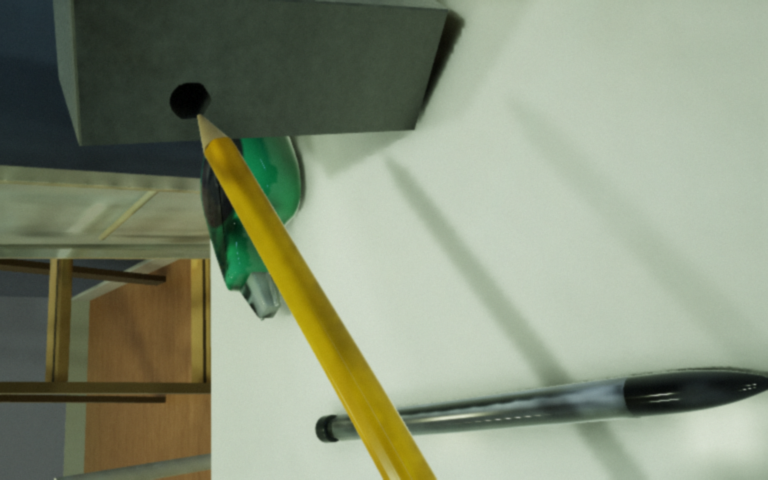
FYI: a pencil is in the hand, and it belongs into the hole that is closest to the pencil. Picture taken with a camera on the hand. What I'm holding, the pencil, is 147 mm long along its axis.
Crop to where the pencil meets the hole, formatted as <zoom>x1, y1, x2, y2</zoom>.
<zoom>110, 30, 300, 220</zoom>
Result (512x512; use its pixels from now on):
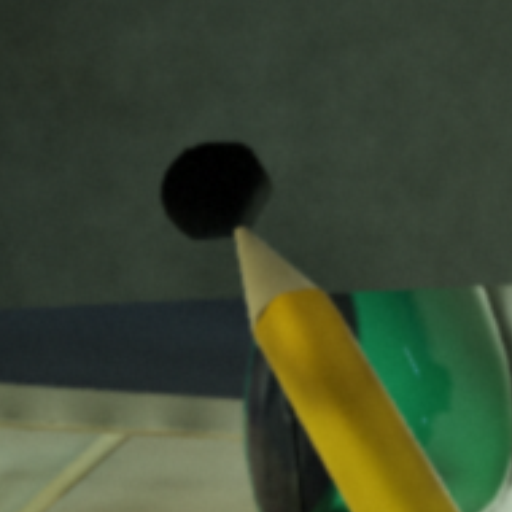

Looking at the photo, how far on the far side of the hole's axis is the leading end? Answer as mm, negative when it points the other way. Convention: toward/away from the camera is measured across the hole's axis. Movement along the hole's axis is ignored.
-3

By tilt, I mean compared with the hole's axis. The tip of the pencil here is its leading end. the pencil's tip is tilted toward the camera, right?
yes

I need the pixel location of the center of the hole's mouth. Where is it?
(217, 191)

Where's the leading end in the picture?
(239, 229)

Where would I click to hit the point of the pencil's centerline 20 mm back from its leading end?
(321, 368)

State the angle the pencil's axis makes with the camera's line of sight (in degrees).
38.0

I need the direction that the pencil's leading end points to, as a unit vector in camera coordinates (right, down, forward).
[-0.49, -0.67, 0.57]

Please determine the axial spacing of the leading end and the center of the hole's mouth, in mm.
13

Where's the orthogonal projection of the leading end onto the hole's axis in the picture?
(255, 259)

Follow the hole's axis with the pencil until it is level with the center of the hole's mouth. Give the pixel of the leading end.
(201, 161)
